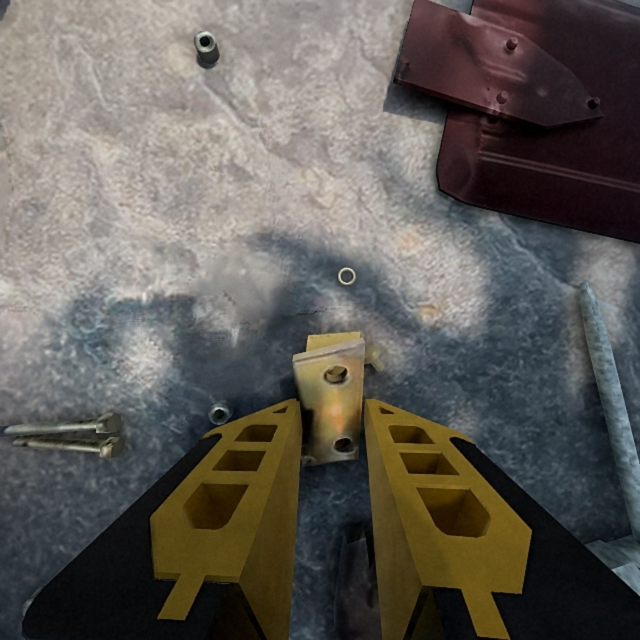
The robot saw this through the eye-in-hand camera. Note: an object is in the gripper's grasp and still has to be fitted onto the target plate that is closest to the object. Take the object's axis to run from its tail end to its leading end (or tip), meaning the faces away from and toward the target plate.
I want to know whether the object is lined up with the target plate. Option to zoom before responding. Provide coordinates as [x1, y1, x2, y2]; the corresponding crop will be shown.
[180, 240, 470, 530]
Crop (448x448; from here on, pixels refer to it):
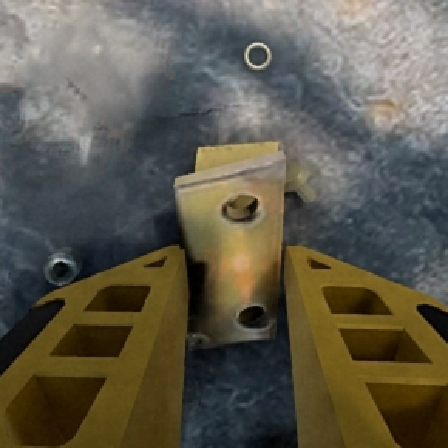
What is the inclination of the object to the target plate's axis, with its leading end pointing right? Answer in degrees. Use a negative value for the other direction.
+5
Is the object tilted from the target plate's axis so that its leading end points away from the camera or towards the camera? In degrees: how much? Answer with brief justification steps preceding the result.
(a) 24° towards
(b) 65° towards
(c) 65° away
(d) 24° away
If it were straight, the object would be seen about 24° from end-on
It's seen about 48° from end-on
Its tail end leans 48 - 24 = 24° away from the camera, so its leading end points towards the camera
Final answer: a
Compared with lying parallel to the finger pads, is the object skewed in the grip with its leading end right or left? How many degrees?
Hard to tell from this view: somewhere between 8° left and 20° right. I'd look again from closer, or from another side.
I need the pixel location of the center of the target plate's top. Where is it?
(225,241)
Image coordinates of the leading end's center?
(229,259)
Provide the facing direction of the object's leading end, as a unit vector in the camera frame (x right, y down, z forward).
[-0.02, -0.42, 0.91]
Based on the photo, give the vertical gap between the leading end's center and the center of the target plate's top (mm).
15.3
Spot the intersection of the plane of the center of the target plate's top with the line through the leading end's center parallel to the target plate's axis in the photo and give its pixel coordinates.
(225,240)
